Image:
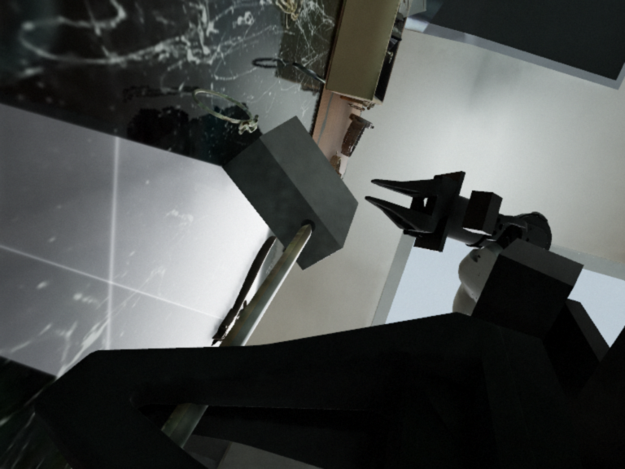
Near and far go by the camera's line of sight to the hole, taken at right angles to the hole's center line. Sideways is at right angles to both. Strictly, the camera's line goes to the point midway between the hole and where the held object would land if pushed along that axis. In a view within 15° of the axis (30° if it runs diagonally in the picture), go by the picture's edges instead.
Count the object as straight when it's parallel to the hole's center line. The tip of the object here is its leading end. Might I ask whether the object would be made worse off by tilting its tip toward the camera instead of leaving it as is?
No

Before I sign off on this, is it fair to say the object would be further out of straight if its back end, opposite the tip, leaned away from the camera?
No

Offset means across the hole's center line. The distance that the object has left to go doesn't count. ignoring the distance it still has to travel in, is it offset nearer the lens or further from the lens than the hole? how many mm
nearer the lens, 2 mm
